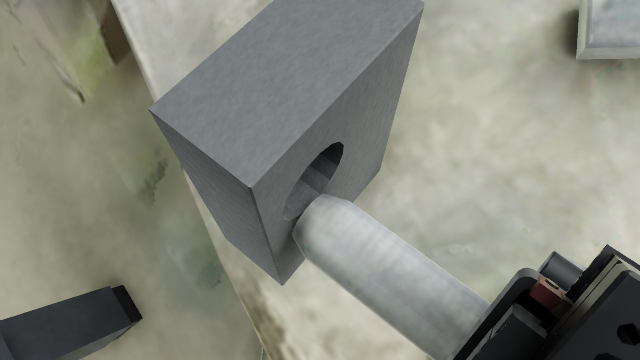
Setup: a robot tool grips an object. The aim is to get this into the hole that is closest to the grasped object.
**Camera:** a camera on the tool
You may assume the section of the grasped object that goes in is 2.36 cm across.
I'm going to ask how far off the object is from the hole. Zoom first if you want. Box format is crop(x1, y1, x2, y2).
crop(180, 90, 450, 360)
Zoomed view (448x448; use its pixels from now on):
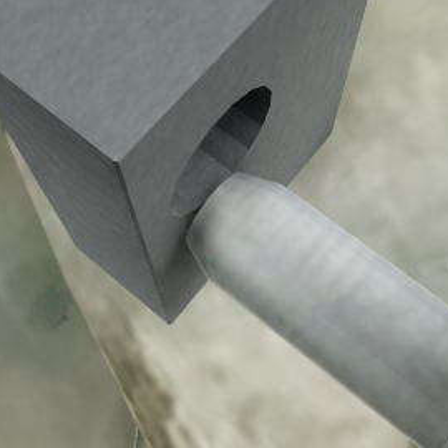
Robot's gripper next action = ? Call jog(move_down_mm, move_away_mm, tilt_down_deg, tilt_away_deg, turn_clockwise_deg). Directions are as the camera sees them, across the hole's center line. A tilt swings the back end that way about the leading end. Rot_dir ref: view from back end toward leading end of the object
jog(-9.5, -15.5, 0, 0, 0)
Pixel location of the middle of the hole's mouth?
[222, 152]
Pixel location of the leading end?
[214, 208]
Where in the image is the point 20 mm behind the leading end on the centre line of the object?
[294, 268]
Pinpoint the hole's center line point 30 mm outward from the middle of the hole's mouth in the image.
[357, 251]
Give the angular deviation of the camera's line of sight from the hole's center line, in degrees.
74.1
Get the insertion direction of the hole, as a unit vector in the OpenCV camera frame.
[-0.78, -0.57, 0.27]
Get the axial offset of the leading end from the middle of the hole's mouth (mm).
1.2
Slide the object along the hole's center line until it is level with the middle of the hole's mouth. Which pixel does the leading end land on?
[209, 204]
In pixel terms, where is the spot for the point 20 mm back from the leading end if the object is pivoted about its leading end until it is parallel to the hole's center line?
[293, 268]
